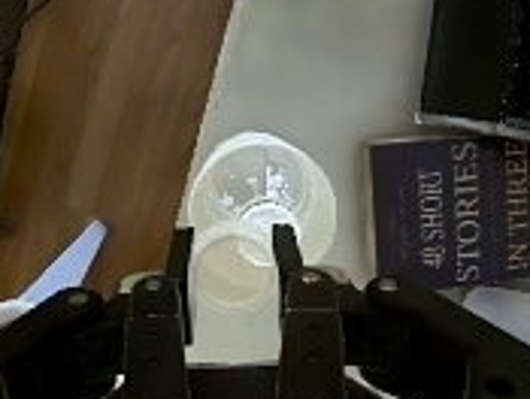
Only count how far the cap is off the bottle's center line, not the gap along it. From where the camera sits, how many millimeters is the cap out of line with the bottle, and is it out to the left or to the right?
12.2 mm, to the left

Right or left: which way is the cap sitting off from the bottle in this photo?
left

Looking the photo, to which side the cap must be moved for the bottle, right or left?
Right

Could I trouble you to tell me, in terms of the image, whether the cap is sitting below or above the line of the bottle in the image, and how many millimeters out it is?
Below, 3.2 mm

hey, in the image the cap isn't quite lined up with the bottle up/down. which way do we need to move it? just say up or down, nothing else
up
